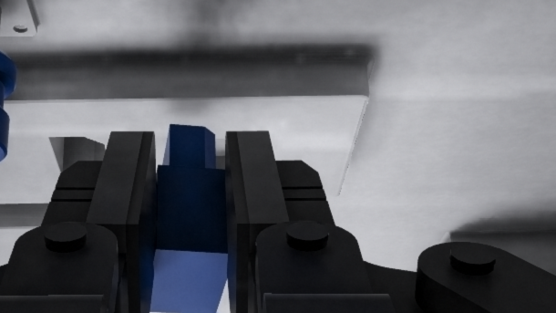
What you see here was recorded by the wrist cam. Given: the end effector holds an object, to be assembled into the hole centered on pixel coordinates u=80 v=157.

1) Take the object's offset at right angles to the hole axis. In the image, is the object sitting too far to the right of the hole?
Yes

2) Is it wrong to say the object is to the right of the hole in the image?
No

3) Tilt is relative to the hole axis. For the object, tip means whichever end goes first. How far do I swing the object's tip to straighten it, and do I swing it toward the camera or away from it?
11°, toward the camera

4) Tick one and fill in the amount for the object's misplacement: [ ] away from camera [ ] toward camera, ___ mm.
Toward camera, 22.6 mm

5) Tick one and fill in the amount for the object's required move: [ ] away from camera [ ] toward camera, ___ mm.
Away from camera, 22.6 mm
